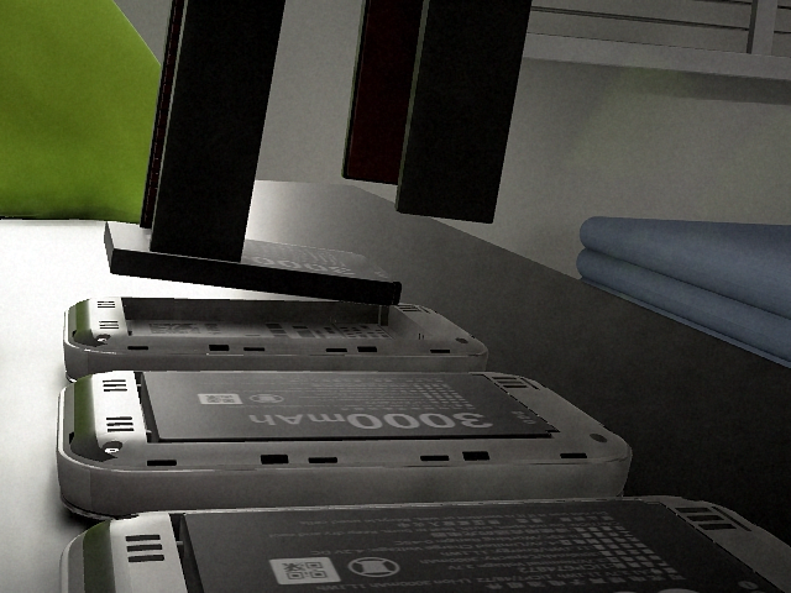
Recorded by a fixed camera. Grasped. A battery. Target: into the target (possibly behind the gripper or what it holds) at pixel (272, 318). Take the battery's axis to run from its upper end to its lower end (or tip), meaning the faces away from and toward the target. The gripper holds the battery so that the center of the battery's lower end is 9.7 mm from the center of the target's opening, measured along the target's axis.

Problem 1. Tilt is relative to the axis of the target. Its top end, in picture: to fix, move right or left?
left
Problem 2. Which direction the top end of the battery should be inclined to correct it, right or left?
It should be inclined to the left.
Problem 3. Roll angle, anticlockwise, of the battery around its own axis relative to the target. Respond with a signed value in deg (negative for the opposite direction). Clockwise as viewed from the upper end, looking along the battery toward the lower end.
1
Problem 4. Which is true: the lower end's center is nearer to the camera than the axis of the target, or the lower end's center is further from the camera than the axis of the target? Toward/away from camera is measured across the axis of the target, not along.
further
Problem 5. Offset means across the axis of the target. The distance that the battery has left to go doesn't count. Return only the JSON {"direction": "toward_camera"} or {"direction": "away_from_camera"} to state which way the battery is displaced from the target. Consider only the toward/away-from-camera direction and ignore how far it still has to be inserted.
{"direction": "away_from_camera"}
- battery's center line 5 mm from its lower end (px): [249, 257]
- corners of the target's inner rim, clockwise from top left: [118, 297], [388, 303], [438, 340], [126, 337]
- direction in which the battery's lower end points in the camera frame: [-0.17, 0.97, 0.17]
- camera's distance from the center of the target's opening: 31.0 cm
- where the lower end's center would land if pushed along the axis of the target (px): [245, 309]
